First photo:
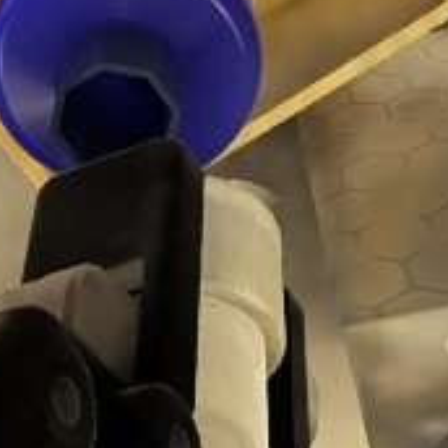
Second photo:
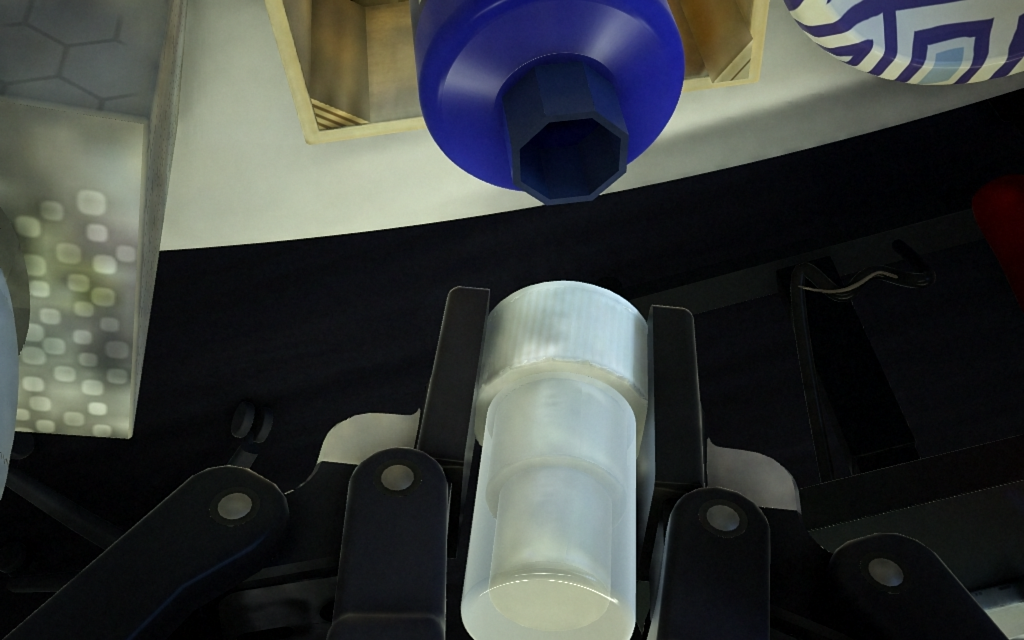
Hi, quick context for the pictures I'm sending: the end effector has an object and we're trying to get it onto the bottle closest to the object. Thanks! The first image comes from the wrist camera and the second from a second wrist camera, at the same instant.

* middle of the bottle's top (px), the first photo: [115, 122]
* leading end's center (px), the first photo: [178, 243]
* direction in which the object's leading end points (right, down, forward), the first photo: [0.06, -0.67, 0.74]
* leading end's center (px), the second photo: [566, 347]
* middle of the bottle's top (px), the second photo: [569, 160]
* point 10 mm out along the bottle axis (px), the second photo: [578, 199]
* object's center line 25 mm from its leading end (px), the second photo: [558, 465]
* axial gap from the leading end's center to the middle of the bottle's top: 34.9 mm
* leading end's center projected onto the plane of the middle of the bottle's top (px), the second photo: [537, 200]
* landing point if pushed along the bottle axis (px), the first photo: [179, 123]
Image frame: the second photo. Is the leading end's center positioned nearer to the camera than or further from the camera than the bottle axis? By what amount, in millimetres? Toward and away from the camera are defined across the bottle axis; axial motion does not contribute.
7.6 mm further
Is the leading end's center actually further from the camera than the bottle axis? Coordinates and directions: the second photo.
yes
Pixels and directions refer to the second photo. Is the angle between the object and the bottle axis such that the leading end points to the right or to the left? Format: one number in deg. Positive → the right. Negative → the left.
10
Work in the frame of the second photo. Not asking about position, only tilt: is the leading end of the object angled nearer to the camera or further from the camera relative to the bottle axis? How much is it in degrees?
11° further
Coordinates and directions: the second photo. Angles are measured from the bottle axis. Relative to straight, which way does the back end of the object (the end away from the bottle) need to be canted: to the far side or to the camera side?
Far side
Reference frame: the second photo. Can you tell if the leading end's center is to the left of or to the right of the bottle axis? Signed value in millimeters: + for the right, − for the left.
-7.2
